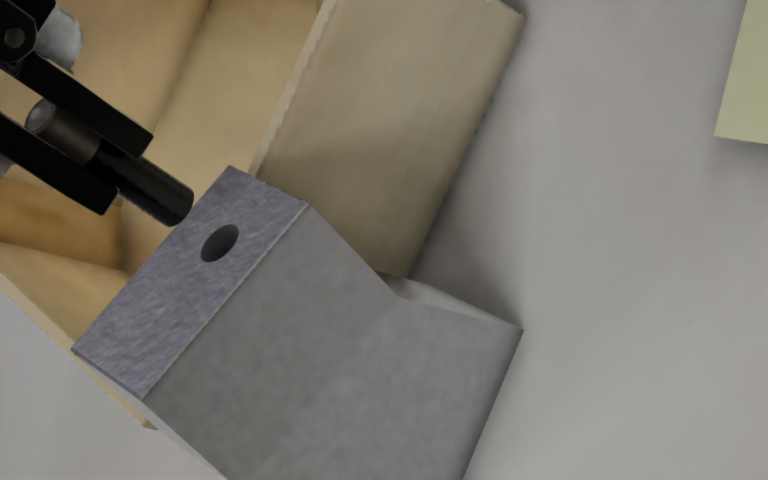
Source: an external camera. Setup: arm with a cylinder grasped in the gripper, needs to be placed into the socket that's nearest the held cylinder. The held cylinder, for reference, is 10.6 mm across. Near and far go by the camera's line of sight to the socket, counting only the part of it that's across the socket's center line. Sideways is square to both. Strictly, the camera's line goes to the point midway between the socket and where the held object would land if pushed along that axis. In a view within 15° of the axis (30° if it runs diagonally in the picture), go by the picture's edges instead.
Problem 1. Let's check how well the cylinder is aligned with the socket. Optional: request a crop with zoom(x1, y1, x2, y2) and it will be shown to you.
zoom(90, 50, 340, 300)
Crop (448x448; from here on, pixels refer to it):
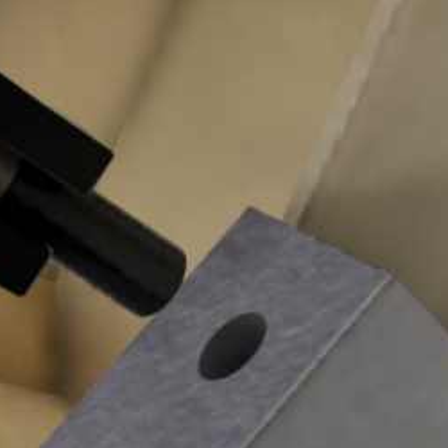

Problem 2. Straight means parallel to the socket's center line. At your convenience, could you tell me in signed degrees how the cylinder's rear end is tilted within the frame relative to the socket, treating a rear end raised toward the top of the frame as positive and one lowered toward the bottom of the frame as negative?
-10°

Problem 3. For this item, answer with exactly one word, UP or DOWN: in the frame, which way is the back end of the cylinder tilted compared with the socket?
DOWN

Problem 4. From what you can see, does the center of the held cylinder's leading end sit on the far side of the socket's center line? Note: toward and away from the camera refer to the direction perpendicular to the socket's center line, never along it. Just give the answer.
Yes

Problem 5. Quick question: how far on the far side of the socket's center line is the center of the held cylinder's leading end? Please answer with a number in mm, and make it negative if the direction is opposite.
+3.2

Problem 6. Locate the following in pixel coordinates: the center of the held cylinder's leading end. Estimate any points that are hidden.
(158, 282)

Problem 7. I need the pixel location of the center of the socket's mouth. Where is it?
(232, 346)

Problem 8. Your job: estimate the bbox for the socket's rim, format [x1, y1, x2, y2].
[198, 312, 266, 380]

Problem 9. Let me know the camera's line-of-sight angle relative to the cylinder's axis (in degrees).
58

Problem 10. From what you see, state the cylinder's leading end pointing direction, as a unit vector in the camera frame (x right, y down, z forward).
[0.66, 0.46, 0.60]

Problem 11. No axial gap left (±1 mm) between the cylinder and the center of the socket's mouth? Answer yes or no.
No

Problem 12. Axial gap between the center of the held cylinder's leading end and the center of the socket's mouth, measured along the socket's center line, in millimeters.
12.8 mm

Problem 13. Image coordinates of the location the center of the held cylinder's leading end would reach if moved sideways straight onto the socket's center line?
(171, 286)

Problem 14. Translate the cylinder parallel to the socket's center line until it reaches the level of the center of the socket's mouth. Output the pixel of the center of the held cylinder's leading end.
(219, 342)
